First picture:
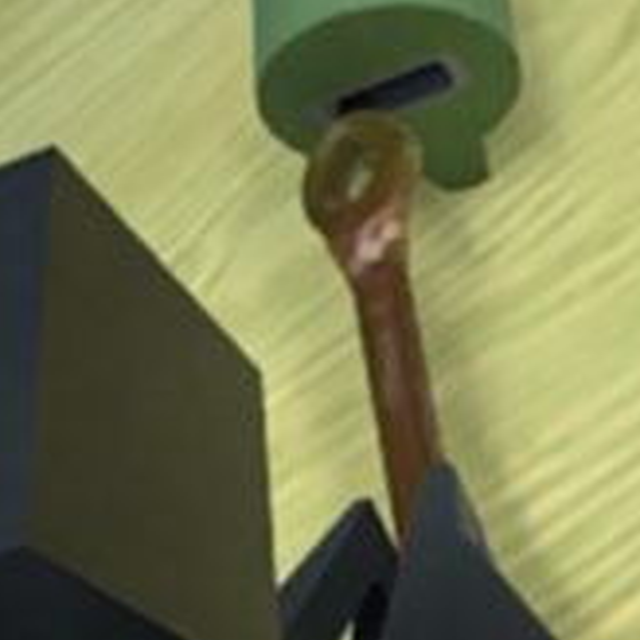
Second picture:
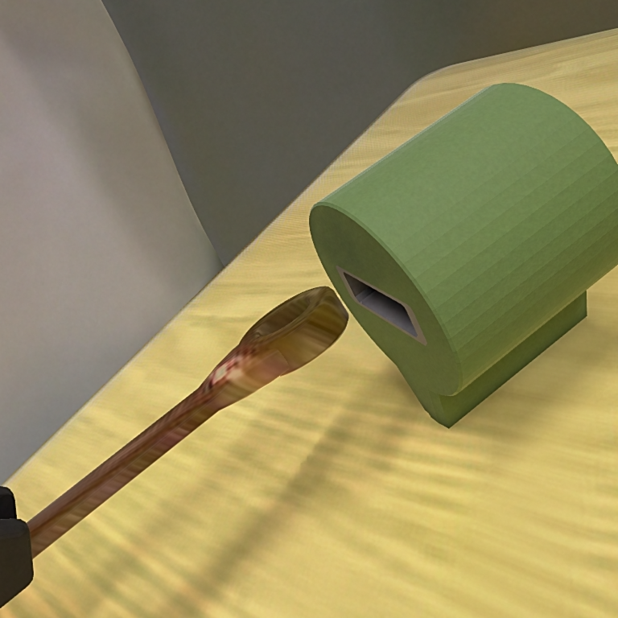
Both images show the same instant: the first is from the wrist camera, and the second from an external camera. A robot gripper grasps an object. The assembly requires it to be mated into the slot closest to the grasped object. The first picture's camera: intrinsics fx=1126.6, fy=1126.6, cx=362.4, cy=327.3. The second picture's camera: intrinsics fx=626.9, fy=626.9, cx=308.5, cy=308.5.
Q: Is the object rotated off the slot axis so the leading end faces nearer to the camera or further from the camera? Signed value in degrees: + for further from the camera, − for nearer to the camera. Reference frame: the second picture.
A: +5

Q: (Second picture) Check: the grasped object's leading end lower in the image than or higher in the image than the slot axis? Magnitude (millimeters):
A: Higher, 7.0 mm

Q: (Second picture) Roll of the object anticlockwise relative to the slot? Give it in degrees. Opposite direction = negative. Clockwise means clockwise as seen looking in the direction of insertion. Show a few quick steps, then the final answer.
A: Across its leading end, its midline runs from (325, 283) to (344, 313)
Matched to the slot, that would run from (328, 284) to (342, 312)
So it's rolled about 15° anticlockwise
Answer: +15

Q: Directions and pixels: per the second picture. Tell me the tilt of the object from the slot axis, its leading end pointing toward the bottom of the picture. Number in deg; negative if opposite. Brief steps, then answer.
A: Leading end at (335, 298)
50 mm back along its center line: (168, 430)
If it were straight, that would be at (164, 423)
The difference has a component of 8.6 px toward the bottom of the picture
At about 4.42 px/mm, that's 8.6 / 4.42 = 1.9 mm
Its back end leans asin(1.9 / 50) = 2° that way, so its leading end points toward the top of the picture
Answer: -2

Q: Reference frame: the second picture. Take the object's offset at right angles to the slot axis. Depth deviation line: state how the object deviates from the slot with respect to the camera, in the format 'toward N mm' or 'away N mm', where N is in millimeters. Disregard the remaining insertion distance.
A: away 4.9 mm

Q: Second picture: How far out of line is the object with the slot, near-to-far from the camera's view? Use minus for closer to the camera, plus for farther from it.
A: +4.9 mm

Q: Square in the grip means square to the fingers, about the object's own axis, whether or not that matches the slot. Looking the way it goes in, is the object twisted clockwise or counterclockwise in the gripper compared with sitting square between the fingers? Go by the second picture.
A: It's twisted counterclockwise in the gripper.

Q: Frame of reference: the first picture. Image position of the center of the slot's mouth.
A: (388, 96)

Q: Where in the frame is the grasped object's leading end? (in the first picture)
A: (350, 127)

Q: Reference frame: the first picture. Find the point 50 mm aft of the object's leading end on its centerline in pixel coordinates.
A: (389, 334)

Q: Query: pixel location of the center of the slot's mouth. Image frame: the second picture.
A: (378, 303)

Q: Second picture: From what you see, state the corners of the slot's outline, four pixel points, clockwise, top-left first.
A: (341, 270), (404, 305), (419, 339), (357, 300)

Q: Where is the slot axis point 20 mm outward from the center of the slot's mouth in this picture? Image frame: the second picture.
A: (312, 352)

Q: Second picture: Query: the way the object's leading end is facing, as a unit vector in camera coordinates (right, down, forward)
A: [0.75, -0.59, 0.29]

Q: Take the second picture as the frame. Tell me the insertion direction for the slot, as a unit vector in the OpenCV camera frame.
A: [0.79, -0.58, 0.19]

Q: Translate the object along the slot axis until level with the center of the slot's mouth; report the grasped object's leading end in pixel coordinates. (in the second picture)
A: (356, 283)

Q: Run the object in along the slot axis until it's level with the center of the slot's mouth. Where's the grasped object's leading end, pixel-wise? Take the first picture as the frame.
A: (348, 101)
